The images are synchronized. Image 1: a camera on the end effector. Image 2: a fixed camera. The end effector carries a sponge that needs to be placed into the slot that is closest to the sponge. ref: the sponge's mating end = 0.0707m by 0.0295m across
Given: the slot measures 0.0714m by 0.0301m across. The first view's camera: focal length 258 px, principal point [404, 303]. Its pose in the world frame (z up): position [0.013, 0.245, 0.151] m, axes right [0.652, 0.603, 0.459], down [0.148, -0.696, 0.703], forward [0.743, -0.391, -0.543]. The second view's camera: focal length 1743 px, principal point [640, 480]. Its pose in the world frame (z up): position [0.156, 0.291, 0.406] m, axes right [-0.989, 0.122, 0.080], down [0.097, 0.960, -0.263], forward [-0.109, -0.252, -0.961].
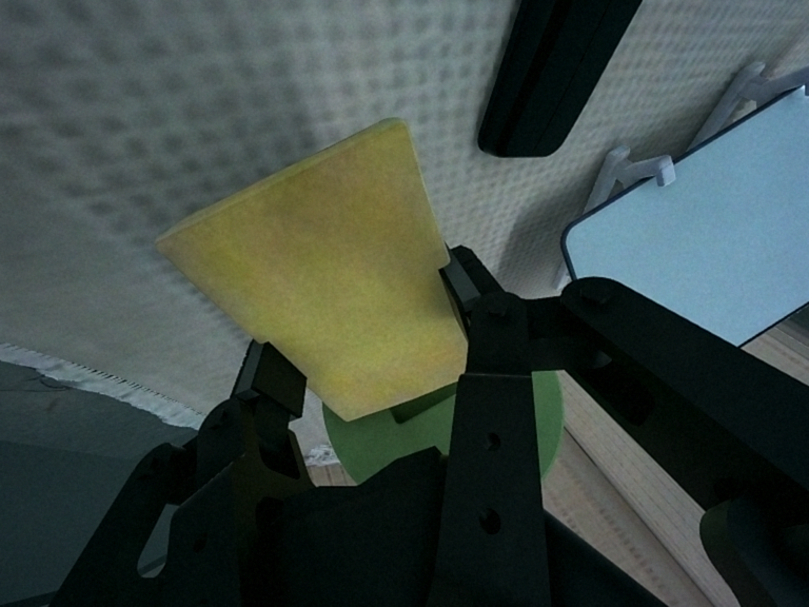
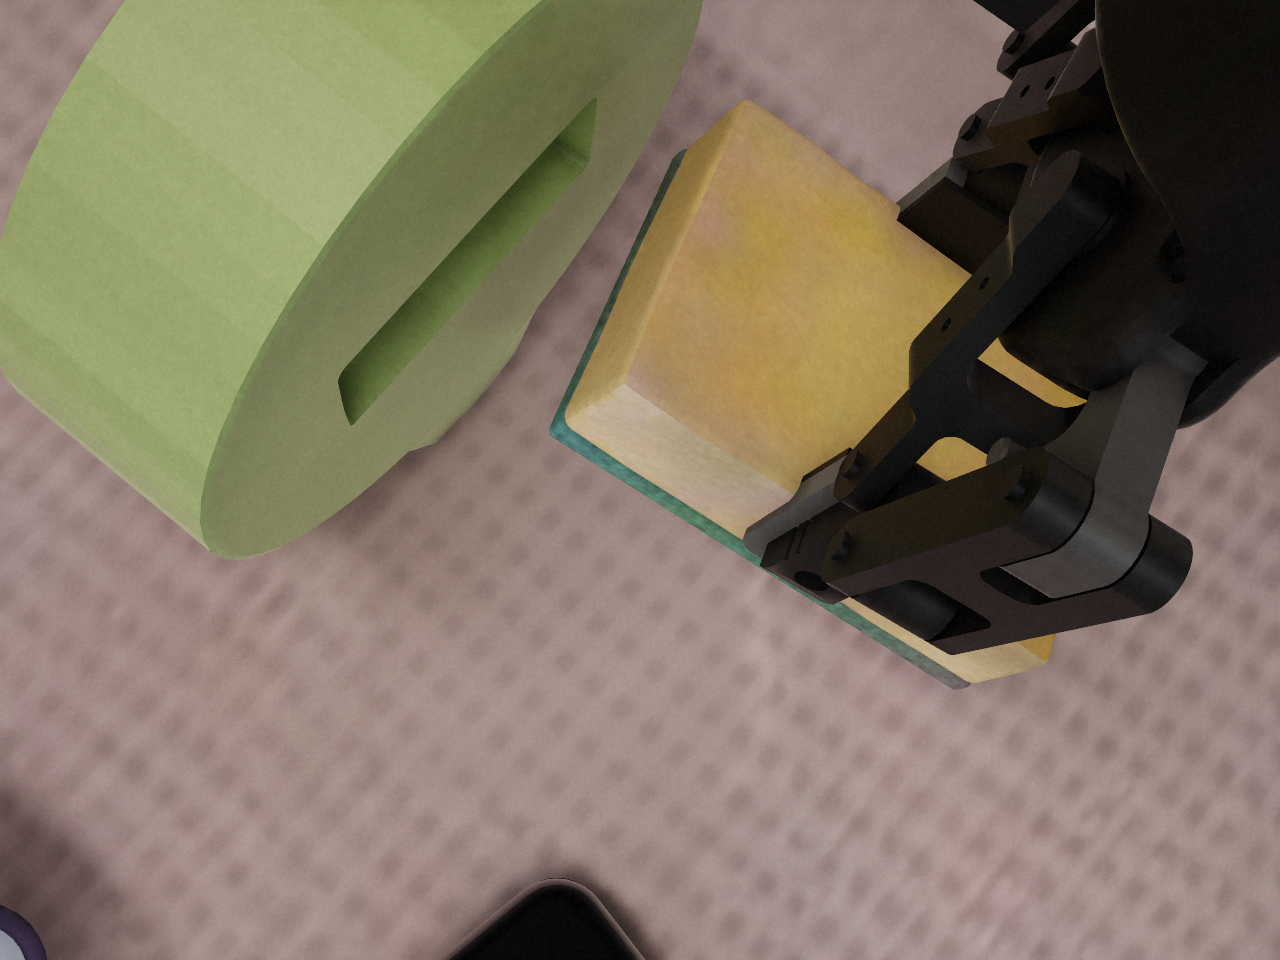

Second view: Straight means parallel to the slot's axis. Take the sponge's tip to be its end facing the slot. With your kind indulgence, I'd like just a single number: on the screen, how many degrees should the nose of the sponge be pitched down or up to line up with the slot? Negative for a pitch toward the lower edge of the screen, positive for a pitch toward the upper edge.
+4.1°
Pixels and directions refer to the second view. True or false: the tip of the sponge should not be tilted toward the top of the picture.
False
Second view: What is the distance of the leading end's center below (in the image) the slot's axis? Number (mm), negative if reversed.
-20.3
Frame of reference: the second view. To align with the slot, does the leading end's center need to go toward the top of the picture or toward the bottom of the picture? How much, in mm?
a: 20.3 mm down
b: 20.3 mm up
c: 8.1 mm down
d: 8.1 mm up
a
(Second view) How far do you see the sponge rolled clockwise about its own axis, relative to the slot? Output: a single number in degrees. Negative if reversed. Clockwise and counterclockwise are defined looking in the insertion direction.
+15.1
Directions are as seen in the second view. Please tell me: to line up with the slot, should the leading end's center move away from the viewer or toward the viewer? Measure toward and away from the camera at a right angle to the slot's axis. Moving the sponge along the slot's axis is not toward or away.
Toward
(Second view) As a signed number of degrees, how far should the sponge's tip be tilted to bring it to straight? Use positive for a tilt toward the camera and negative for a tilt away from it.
-23.7°
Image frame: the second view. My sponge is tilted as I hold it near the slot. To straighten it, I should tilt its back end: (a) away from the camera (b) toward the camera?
b
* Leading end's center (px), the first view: [408, 375]
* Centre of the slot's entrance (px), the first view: [439, 372]
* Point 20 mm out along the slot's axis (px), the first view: [442, 358]
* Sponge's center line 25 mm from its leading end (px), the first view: [389, 344]
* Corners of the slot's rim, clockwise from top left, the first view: [375, 378], [472, 329], [502, 367], [397, 426]
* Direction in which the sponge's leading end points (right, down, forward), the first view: [0.36, 0.72, 0.59]
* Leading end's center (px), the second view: [645, 258]
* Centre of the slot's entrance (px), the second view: [471, 262]
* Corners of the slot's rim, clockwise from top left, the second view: [598, 90], [589, 163], [349, 428], [335, 377]
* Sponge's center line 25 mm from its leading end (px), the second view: [752, 331]
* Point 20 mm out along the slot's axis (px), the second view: [556, 329]
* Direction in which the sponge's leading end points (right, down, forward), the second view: [-0.81, -0.51, -0.30]
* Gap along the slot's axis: 24.1 mm
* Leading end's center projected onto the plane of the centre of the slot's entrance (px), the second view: [545, 179]
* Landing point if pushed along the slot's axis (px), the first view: [409, 391]
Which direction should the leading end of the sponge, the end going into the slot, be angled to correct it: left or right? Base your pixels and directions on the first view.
left
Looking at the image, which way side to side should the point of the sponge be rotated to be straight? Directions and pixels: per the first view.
Left
